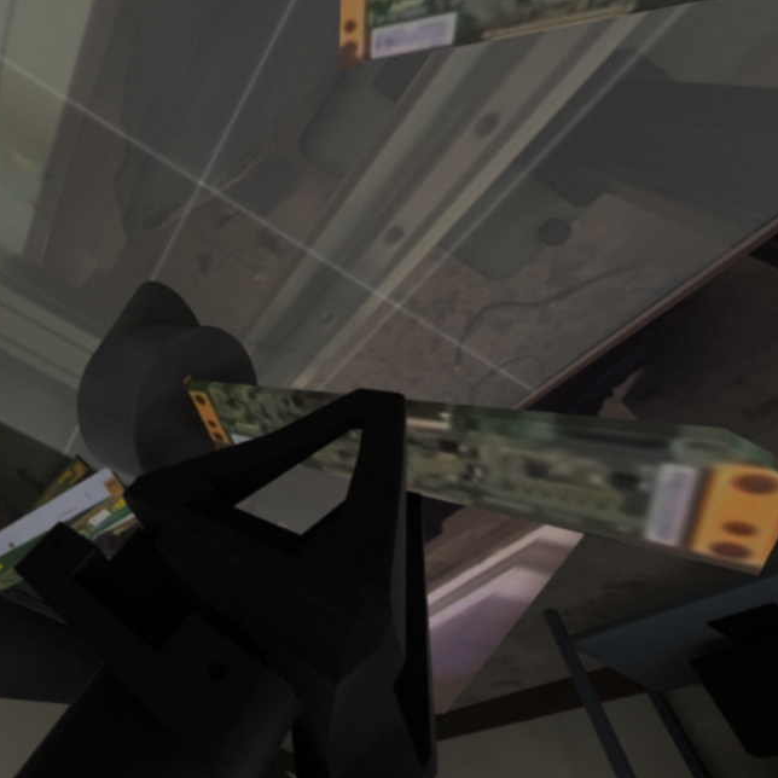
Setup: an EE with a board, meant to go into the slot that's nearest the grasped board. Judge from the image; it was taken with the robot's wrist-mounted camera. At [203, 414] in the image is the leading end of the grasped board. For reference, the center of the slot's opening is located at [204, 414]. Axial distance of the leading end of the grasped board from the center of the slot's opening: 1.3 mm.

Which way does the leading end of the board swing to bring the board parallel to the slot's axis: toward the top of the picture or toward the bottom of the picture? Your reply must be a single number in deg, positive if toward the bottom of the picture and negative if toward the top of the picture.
-2

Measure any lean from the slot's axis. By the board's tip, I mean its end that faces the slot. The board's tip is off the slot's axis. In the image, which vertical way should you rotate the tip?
Up

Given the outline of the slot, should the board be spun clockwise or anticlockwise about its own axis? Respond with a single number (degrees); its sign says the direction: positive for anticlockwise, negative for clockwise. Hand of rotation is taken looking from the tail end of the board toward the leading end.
-1

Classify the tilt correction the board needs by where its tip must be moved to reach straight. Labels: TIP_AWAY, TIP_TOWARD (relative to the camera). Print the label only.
TIP_AWAY

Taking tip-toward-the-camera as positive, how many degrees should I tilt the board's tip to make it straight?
-2 degrees

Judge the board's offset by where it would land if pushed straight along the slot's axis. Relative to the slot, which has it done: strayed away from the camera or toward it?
toward

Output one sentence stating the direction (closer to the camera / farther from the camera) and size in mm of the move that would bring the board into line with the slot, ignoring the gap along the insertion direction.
Move it 2 mm farther from the camera.
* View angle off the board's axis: 48 deg
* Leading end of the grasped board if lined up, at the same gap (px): [206, 414]
